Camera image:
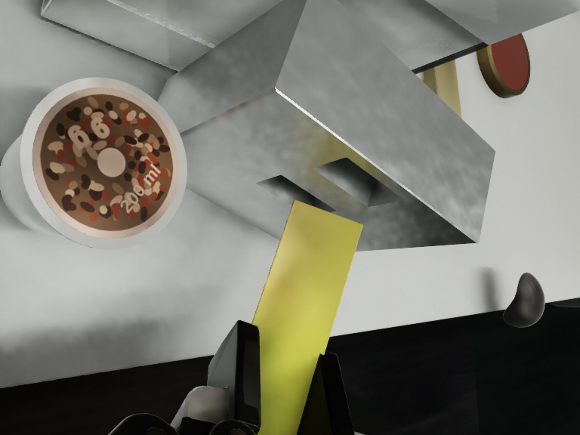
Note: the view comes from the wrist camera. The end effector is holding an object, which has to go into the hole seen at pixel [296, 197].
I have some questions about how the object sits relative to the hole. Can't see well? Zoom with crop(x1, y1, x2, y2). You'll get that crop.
crop(150, 60, 510, 420)
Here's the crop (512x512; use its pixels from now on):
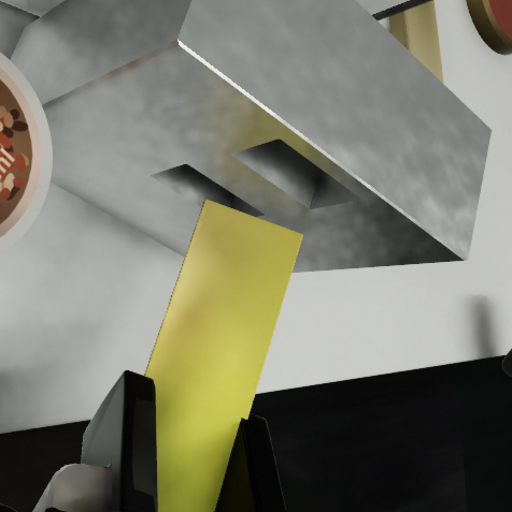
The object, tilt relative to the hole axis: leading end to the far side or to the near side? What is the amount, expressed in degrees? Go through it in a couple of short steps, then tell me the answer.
If it were straight, the object would be seen about 68° from end-on
It's seen about 74° from end-on
Its tail end leans 74 - 68 = 6° to the far side, so its leading end points to the near side
So: near side, 6°
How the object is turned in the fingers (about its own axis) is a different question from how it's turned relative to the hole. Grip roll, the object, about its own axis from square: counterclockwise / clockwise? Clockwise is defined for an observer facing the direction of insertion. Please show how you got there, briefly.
Across its leading end, its midline runs from (202, 201) to (300, 237)
Square in the fingers, that would run from (206, 198) to (295, 239)
So it's rolled about 15° counterclockwise
So: counterclockwise
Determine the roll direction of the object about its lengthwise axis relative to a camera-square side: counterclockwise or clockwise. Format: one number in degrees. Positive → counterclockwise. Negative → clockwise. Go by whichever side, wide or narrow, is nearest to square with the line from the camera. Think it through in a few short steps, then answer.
Across its leading end, its midline runs from (202, 201) to (300, 237)
Square to the camera, that would run from (202, 203) to (301, 235)
So it's rolled about 7° clockwise
So: -7
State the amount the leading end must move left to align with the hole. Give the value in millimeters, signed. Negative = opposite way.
12.0
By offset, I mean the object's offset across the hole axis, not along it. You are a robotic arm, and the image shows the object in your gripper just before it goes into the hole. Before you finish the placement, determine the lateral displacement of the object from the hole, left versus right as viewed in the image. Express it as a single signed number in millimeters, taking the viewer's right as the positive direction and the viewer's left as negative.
+12.0 mm
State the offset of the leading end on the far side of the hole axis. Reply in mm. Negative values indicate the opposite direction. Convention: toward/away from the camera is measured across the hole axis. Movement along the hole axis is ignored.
-4.8
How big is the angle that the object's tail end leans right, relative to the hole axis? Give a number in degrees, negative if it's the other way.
-1
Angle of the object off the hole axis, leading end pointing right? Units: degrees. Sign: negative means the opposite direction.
1
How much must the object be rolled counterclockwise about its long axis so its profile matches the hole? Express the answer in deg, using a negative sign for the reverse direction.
-31
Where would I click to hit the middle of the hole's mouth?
(207, 195)
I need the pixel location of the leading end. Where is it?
(251, 219)
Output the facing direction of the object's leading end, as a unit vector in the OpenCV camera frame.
[0.32, -0.91, 0.26]
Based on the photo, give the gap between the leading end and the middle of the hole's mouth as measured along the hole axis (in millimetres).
4.6 mm
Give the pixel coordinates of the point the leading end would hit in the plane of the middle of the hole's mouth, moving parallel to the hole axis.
(256, 202)
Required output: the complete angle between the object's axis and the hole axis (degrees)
5°
